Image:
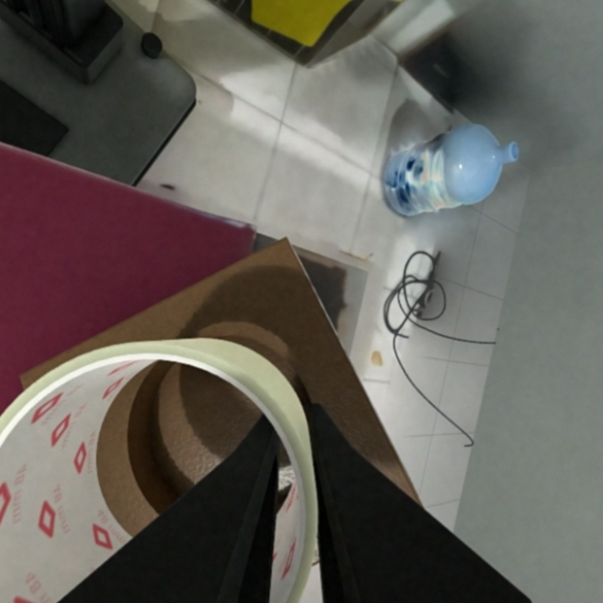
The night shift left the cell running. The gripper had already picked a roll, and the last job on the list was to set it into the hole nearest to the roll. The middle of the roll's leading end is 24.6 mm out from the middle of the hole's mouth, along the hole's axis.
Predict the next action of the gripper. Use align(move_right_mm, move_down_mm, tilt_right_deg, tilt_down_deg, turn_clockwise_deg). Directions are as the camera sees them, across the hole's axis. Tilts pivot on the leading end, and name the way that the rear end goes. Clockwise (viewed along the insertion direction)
align(-2.0, -0.3, -9, -2, 0)
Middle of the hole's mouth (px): [218, 432]
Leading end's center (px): [198, 450]
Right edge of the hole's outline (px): [316, 435]
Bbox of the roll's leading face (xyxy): [85, 338, 309, 570]
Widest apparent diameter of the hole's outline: 206 px
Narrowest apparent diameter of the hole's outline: 188 px
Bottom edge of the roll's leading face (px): [194, 570]
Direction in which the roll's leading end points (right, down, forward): [-0.04, 0.11, 0.99]
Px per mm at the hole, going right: 2.1
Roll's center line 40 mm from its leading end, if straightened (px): [130, 498]
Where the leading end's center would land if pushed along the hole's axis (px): [222, 433]
